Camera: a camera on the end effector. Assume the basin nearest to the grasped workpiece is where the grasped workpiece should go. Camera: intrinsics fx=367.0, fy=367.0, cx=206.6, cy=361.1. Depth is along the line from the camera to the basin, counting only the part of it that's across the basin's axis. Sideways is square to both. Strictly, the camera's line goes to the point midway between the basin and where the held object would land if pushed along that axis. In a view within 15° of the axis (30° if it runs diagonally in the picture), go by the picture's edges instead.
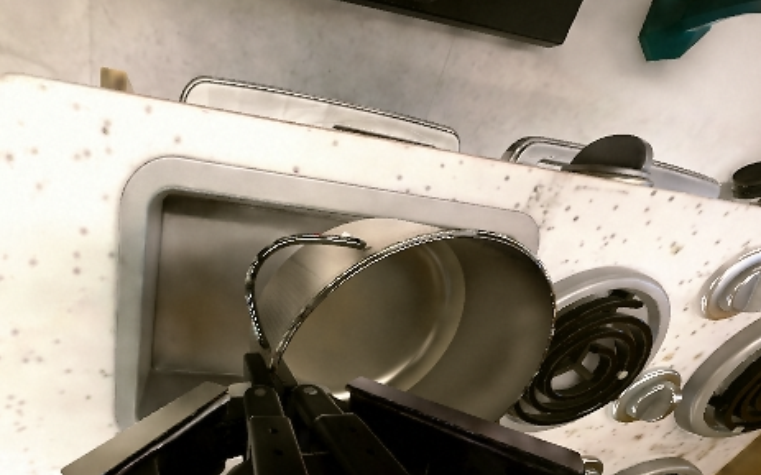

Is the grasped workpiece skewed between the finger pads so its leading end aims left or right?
left
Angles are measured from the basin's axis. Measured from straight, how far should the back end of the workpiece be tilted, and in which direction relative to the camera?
2°, toward the camera
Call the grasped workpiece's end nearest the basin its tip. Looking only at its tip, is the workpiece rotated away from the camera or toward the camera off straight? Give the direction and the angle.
Toward the camera, 2°
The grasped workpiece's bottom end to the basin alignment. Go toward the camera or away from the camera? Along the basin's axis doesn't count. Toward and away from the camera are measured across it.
away
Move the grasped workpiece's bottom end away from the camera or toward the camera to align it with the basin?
away
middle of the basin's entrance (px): x=313, y=343
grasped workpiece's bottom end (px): x=345, y=321
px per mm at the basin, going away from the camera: 1.3
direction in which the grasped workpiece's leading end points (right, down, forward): [-0.13, -0.52, 0.84]
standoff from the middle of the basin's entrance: 19.9 mm
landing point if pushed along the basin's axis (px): x=331, y=309
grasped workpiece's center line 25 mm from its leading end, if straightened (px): x=366, y=341
